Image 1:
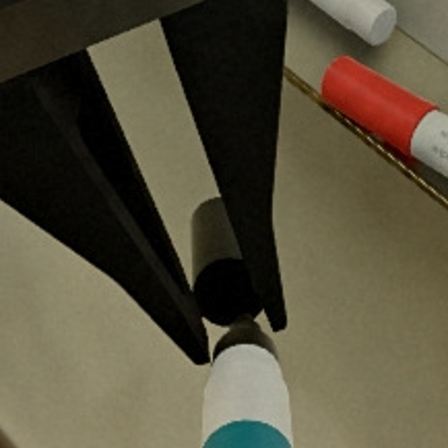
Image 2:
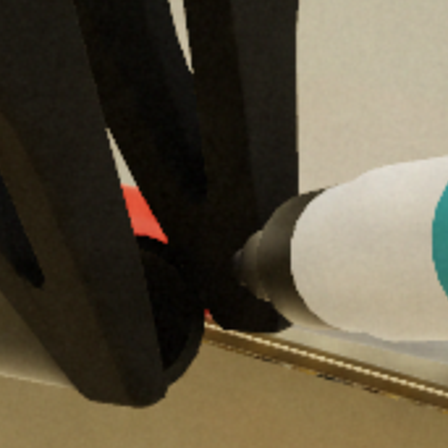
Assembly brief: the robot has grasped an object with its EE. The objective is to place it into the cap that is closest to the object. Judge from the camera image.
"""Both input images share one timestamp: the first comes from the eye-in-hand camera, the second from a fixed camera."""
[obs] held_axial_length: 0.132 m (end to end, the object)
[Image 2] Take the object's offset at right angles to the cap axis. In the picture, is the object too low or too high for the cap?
It's too high in the picture.
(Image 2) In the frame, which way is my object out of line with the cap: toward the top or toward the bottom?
top
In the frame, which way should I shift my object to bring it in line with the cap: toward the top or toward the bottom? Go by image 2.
bottom
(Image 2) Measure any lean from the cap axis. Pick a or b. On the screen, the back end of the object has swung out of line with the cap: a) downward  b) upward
b
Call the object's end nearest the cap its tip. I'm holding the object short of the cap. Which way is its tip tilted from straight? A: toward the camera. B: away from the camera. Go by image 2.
B
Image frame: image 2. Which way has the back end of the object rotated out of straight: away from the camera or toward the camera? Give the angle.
Toward the camera, 4.6°
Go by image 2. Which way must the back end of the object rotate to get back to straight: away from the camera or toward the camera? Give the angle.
Away from the camera, 4.6°
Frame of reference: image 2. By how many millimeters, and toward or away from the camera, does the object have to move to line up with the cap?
1 mm toward the camera.
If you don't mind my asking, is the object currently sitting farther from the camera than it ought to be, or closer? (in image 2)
farther
